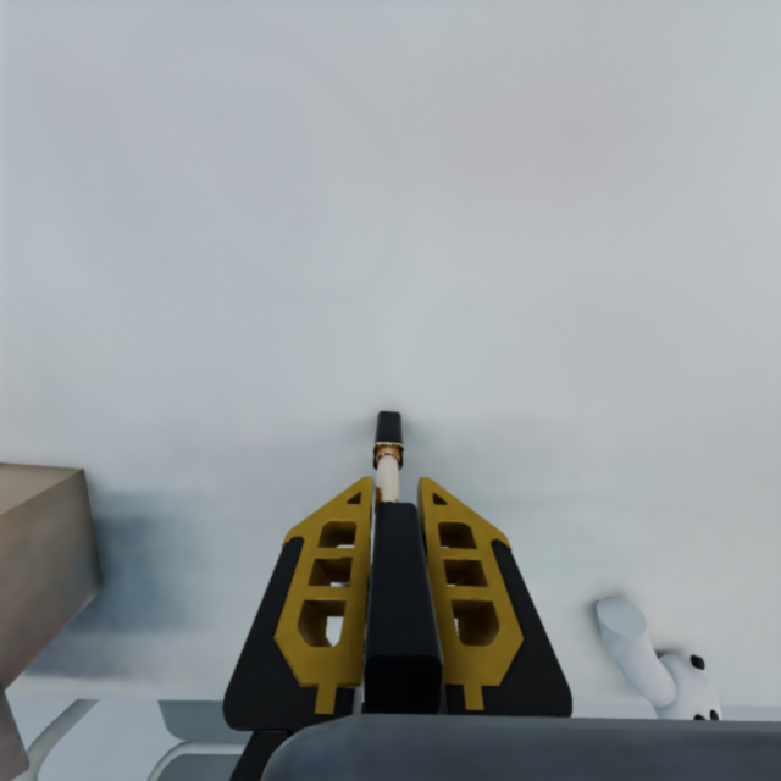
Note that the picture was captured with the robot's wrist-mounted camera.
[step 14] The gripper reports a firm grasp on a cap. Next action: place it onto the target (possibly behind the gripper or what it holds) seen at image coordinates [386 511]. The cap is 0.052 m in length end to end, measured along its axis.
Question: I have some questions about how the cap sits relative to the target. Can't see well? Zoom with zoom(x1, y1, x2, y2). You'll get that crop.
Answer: zoom(320, 470, 460, 610)
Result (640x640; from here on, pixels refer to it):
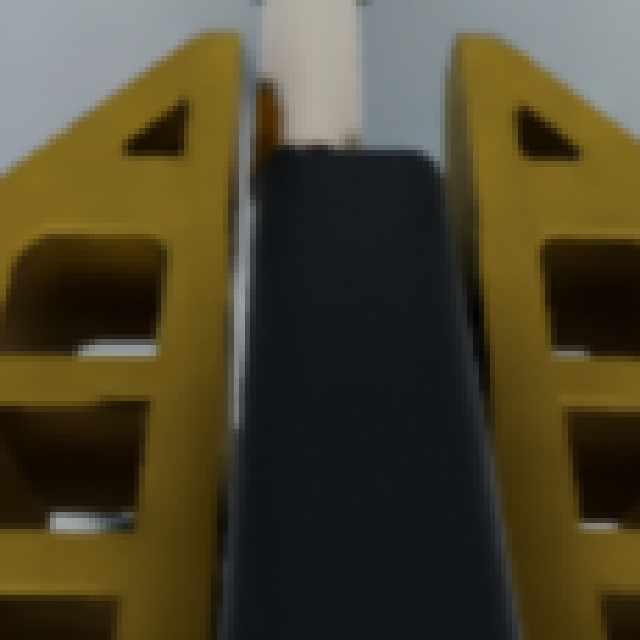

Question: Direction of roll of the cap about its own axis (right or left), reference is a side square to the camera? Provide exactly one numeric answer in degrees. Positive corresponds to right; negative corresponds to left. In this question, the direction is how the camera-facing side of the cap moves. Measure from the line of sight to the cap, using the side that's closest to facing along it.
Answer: 4

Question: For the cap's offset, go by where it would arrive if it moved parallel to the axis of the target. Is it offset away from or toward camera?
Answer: Away

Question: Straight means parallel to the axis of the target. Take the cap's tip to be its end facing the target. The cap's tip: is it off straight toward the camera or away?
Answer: Away, by 8°.

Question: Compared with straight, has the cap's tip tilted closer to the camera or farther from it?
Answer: Farther from the camera.
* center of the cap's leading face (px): [348, 235]
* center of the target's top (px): [306, 191]
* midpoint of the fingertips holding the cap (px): [347, 46]
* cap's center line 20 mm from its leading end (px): [355, 420]
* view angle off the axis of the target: 39°
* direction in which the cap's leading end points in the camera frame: [-0.01, -0.15, 0.99]
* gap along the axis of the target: 1.2 mm
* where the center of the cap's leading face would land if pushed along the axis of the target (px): [348, 224]
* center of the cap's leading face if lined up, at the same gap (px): [306, 201]
